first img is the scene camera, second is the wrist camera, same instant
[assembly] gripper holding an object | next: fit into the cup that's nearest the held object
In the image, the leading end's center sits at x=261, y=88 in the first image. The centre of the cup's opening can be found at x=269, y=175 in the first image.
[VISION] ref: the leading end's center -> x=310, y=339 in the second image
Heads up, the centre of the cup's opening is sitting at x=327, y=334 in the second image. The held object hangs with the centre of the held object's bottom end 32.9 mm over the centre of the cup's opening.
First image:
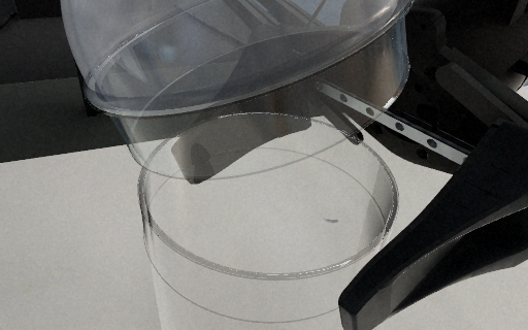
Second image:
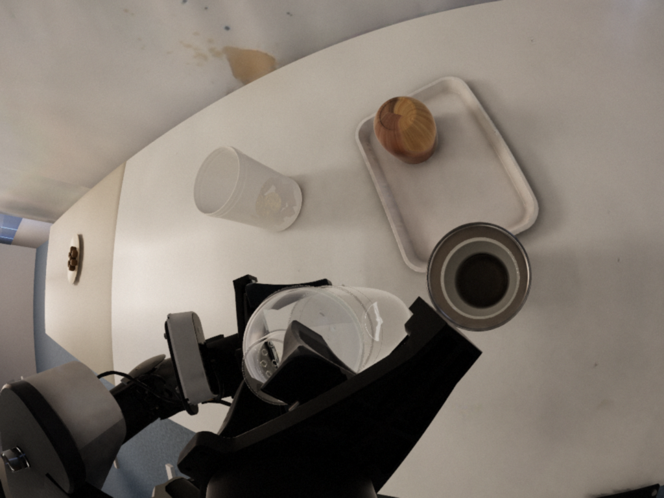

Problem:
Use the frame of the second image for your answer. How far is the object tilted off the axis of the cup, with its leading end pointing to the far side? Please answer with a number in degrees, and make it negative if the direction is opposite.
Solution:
16
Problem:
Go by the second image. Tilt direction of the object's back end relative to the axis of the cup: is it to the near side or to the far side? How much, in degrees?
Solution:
near side, 16°
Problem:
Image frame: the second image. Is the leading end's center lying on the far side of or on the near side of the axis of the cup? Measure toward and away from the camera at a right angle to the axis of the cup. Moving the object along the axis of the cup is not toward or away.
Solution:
near side
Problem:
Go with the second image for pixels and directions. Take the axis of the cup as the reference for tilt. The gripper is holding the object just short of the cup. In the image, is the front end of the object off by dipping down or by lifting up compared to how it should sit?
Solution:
up
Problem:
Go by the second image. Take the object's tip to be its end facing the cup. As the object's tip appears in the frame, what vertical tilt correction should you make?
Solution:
Tip tilted down
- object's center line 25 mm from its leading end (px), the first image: x=233, y=2
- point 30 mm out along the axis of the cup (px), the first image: x=274, y=95
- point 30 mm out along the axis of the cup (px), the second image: x=308, y=338
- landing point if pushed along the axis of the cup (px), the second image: x=331, y=334
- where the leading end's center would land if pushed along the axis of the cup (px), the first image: x=257, y=178
